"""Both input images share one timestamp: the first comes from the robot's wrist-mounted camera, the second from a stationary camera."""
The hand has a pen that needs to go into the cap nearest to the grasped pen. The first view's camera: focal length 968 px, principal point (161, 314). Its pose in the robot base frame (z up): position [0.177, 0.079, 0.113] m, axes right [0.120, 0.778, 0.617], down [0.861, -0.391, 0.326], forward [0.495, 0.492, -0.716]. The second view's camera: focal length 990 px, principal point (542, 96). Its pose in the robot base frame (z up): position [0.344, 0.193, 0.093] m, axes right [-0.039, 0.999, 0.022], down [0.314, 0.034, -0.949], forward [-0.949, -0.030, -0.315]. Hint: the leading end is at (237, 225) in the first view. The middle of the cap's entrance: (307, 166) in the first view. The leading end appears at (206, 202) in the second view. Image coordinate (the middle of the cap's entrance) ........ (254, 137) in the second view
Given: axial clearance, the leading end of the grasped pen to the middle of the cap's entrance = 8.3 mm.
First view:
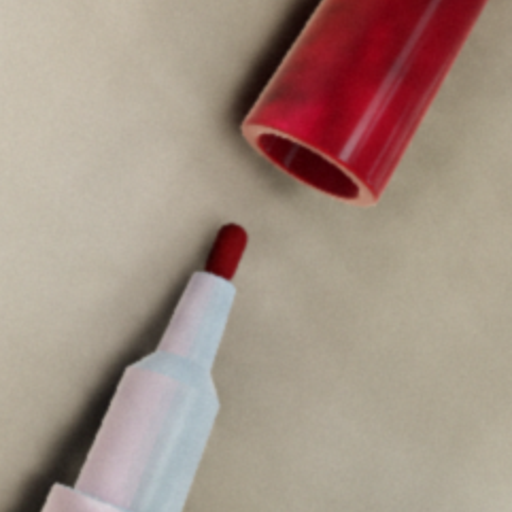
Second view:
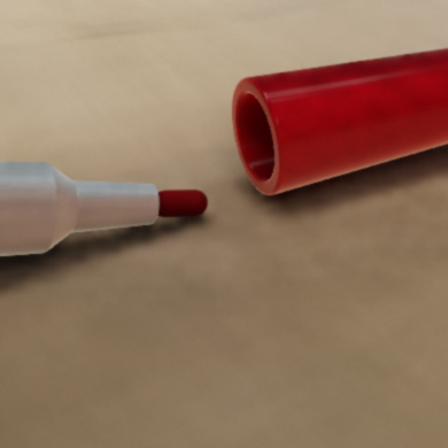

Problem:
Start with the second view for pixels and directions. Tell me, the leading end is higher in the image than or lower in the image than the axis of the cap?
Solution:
Lower
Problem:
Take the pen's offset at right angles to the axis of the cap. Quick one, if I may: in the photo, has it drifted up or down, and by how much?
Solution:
Down, 7.2 mm
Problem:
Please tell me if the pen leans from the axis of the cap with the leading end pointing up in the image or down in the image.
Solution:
Down
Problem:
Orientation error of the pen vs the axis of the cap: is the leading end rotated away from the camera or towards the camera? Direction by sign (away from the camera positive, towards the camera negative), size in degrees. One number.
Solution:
5
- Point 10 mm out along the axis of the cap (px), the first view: (260, 245)
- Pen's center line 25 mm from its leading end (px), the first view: (155, 429)
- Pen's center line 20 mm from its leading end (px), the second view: (44, 207)
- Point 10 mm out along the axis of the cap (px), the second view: (182, 153)
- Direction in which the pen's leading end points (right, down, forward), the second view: [0.77, 0.04, 0.64]
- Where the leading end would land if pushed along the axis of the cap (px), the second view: (265, 187)
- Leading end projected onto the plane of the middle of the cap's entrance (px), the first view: (274, 163)
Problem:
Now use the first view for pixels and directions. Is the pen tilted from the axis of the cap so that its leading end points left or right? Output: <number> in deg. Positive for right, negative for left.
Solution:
-9
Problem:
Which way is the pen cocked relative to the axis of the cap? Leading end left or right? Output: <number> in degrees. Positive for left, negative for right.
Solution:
9
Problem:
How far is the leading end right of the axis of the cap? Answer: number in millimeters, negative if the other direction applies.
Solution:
-3.3
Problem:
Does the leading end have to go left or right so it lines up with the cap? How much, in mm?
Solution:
Right, 3.3 mm
